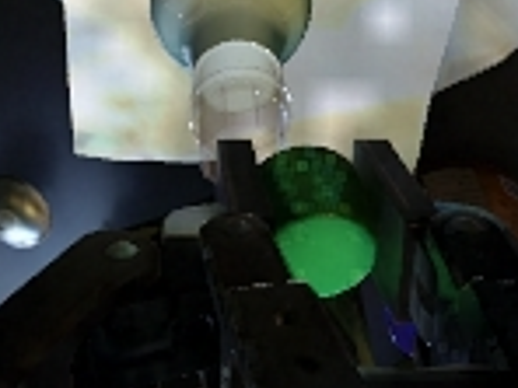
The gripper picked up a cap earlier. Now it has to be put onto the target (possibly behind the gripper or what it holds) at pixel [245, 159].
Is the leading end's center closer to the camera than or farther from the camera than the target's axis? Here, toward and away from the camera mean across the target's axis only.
farther
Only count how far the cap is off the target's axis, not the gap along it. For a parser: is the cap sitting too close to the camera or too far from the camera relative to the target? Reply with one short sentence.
It is too far from the camera.
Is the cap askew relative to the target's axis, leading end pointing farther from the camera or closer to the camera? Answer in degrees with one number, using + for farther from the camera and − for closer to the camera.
+2
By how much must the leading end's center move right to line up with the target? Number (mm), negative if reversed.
-11
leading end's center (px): (300, 190)
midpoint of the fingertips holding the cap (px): (299, 179)
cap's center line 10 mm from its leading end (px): (309, 223)
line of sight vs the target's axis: 42°
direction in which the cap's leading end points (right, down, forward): [-0.06, -0.53, 0.85]
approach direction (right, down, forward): [0.00, -0.57, 0.82]
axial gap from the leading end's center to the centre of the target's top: 9 mm
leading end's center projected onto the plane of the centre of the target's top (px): (296, 163)
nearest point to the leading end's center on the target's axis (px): (247, 186)
